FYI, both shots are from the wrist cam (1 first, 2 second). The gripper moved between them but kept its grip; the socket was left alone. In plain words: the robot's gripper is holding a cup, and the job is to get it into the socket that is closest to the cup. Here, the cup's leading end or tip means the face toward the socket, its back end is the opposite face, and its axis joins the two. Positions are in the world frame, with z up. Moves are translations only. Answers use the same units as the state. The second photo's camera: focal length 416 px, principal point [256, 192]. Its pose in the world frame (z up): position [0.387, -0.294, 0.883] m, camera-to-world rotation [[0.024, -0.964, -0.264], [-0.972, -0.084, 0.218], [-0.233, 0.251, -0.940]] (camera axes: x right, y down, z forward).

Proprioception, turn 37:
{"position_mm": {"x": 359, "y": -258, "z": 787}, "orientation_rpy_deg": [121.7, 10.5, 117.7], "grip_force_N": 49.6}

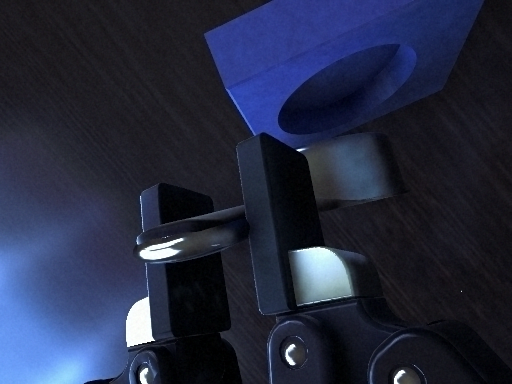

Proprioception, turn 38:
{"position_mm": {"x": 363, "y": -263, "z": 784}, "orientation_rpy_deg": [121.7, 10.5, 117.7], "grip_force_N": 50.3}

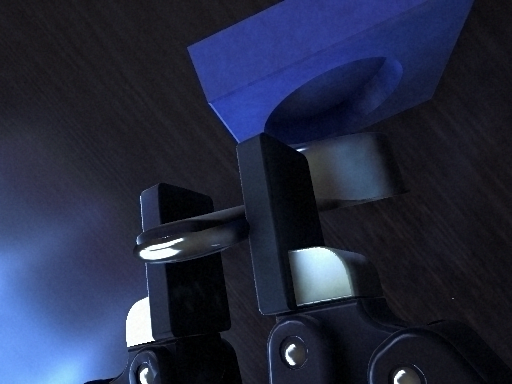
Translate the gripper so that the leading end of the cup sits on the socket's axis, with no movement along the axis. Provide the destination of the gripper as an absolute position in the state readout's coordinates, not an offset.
{"x": 374, "y": -271, "z": 795}
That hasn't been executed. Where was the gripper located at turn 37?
{"x": 359, "y": -258, "z": 787}
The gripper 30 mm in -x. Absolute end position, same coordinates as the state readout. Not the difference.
{"x": 333, "y": -263, "z": 784}
